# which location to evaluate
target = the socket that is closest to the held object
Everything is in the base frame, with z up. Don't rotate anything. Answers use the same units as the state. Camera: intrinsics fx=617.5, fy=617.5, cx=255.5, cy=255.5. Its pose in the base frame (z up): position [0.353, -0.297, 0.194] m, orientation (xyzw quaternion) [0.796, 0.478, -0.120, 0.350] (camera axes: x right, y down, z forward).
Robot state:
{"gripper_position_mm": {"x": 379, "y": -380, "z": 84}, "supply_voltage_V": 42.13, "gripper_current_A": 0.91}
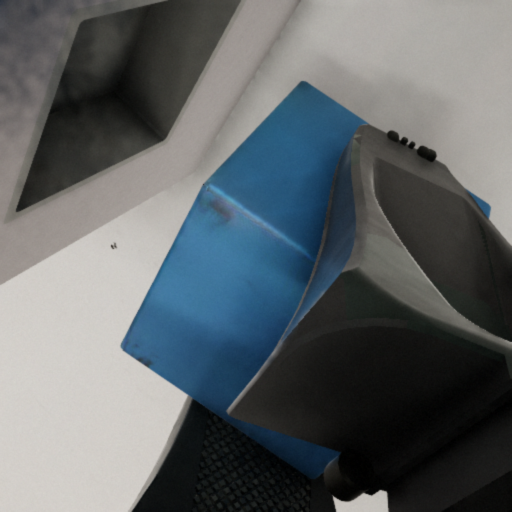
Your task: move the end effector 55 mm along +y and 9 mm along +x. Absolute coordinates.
{"x": 388, "y": -325, "z": 84}
